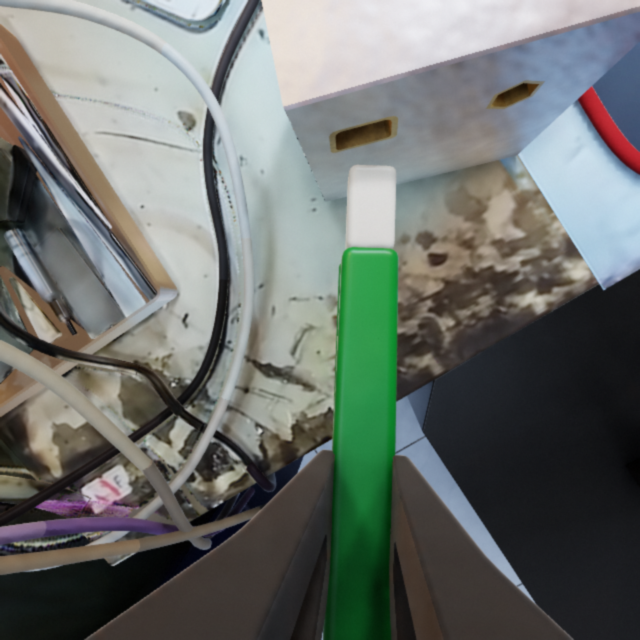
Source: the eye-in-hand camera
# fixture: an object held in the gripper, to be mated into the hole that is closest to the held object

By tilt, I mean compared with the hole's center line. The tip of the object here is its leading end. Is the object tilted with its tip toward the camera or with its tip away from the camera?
It's tilted 9° with its tip away from the camera.

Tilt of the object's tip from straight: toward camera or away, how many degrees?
Away, 9°

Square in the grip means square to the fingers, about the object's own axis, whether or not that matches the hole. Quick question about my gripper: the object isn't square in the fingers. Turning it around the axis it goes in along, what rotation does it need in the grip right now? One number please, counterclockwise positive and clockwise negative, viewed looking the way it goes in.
7°

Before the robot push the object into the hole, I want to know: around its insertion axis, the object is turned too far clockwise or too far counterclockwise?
Too far clockwise

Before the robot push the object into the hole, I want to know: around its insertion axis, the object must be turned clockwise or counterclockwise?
Counterclockwise

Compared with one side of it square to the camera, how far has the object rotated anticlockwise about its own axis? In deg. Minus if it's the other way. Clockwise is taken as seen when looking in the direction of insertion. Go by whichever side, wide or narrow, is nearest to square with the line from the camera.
-7

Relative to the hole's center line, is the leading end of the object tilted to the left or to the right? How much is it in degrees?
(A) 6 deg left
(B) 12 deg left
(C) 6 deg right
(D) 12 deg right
D

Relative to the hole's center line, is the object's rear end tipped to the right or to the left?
left

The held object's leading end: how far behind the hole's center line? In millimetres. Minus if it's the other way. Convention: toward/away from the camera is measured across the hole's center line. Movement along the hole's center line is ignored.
-5

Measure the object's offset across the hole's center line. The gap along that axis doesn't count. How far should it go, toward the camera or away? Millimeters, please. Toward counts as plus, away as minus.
-5 mm

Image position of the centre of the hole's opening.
(363, 135)

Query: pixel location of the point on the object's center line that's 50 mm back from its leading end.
(364, 412)

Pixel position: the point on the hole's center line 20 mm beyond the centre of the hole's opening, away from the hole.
(380, 224)

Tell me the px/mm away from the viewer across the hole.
1.9

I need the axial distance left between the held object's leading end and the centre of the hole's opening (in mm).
10 mm

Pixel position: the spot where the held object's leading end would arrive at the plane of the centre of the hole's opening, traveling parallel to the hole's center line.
(362, 124)
